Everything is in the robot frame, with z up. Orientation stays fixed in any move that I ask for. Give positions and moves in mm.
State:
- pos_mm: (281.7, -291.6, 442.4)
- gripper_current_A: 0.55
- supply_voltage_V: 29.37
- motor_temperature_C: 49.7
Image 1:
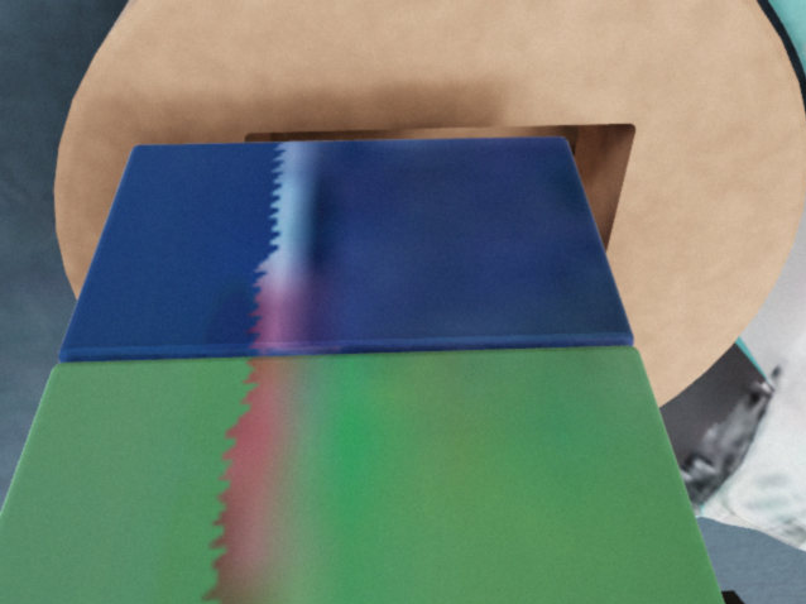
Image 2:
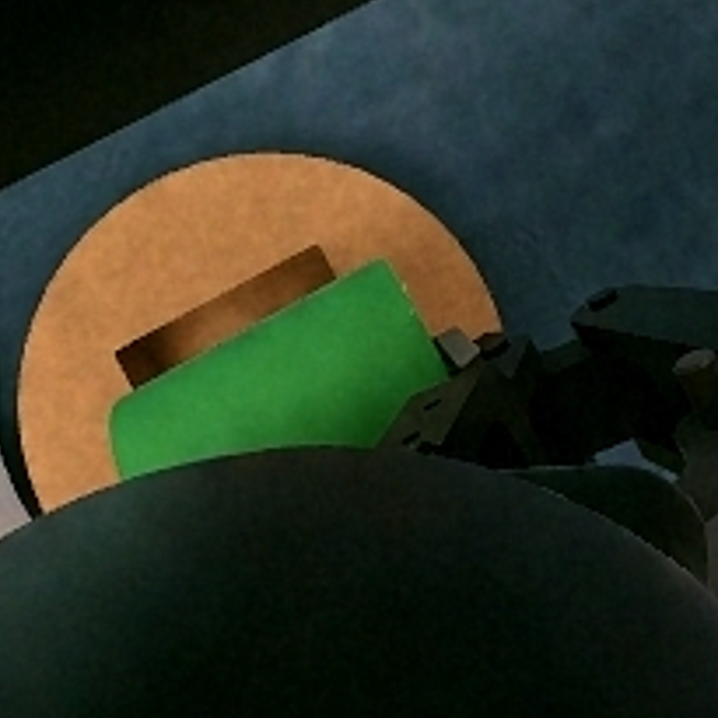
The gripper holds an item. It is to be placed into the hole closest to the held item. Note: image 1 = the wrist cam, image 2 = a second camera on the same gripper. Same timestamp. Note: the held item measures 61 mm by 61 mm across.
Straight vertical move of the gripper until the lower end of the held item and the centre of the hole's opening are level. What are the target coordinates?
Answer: (281.7, -291.6, 430.0)
